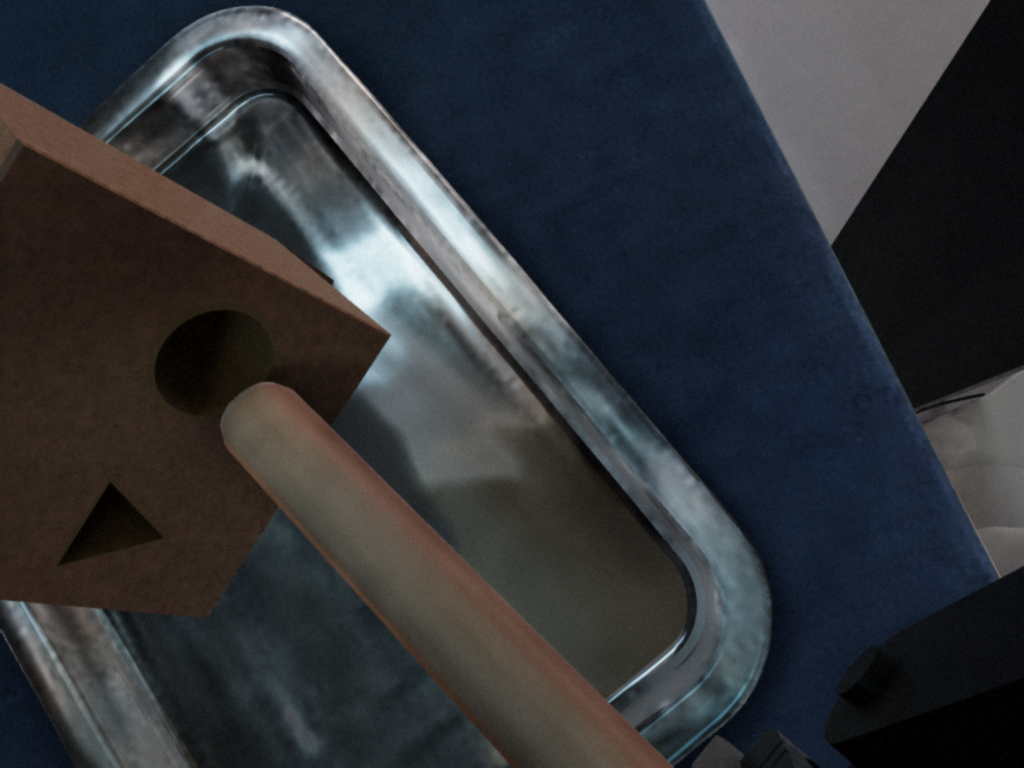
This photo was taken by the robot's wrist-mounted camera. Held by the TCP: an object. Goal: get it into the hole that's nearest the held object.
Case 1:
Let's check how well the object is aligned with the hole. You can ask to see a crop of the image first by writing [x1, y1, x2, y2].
[70, 180, 440, 550]
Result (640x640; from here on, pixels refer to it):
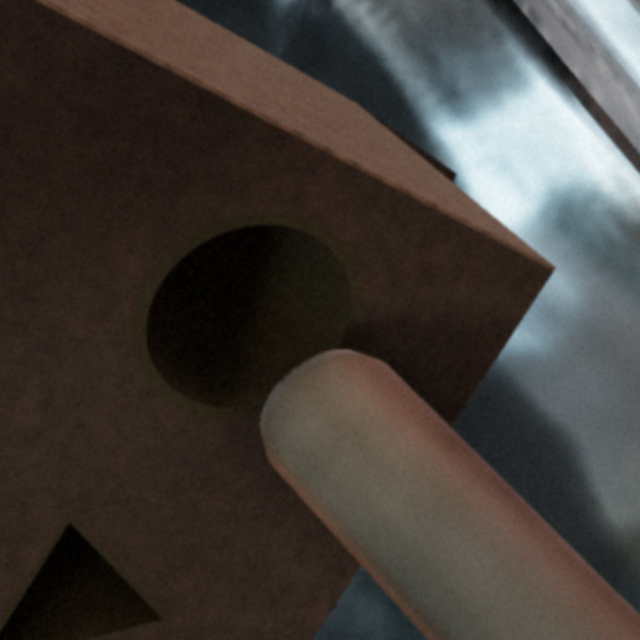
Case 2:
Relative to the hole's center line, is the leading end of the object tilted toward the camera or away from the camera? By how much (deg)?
14° toward
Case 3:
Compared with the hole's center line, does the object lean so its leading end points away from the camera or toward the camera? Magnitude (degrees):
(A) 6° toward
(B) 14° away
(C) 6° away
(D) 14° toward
D
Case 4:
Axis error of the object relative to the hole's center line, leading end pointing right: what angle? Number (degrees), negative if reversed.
-3
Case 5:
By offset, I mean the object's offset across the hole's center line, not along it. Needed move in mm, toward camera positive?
7.9 mm
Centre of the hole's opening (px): (253, 318)
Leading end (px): (307, 389)
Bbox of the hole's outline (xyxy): [146, 225, 351, 407]
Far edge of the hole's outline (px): (306, 382)
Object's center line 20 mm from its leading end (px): (417, 505)
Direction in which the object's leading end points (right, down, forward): [-0.70, -0.57, 0.43]
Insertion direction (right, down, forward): [-0.62, -0.47, 0.63]
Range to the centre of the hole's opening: 15.2 cm
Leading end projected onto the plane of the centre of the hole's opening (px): (289, 367)
